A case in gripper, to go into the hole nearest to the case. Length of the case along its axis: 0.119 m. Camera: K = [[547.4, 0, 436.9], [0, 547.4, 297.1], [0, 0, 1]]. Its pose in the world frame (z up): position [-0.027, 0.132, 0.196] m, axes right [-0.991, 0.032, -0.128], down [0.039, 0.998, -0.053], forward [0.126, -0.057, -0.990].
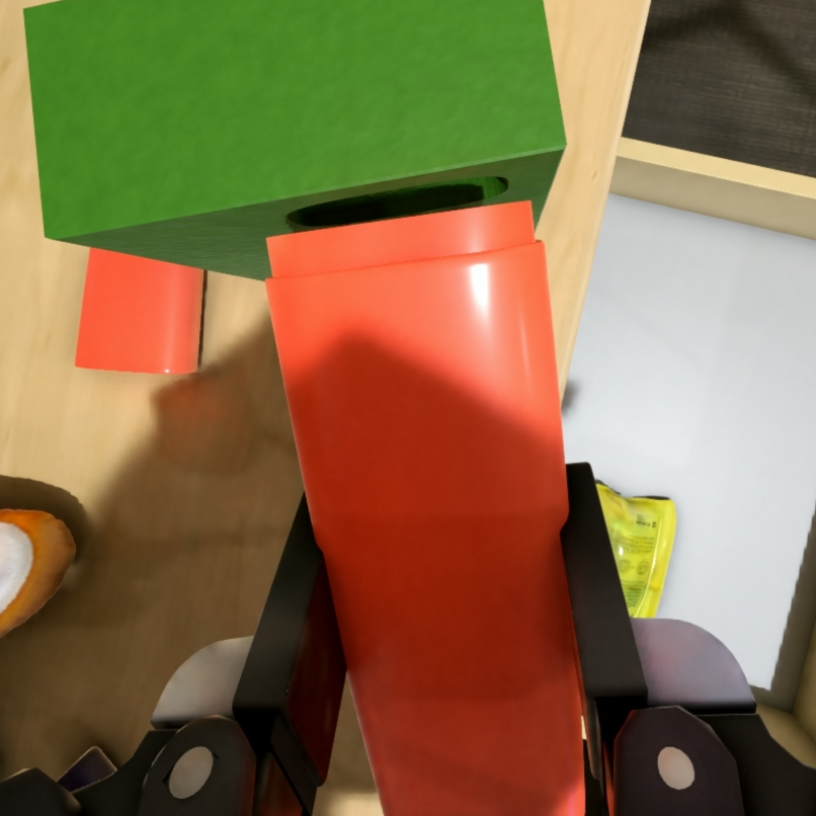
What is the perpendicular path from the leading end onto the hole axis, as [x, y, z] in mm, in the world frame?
[3.5, 0.4, -23.0]
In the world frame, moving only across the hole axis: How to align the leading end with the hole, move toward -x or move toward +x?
+x
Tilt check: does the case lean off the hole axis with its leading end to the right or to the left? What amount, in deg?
0°
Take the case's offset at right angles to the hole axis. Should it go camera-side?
No.
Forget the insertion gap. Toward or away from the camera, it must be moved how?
Away from the camera
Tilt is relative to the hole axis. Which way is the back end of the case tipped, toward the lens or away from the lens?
Away from the lens
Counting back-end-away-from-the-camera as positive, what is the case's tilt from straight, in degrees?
12 degrees
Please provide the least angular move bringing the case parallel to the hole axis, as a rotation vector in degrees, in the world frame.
[12, 1, 2]
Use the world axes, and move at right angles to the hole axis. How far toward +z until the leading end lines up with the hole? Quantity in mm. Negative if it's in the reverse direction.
-23.0
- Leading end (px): x=398, y=218
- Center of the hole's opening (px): x=398, y=203
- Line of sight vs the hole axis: 76°
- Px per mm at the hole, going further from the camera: 1.3
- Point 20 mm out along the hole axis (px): x=412, y=303
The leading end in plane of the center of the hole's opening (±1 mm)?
No
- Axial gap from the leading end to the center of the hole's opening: 8.3 mm
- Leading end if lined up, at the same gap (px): x=404, y=244
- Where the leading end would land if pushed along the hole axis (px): x=390, y=166
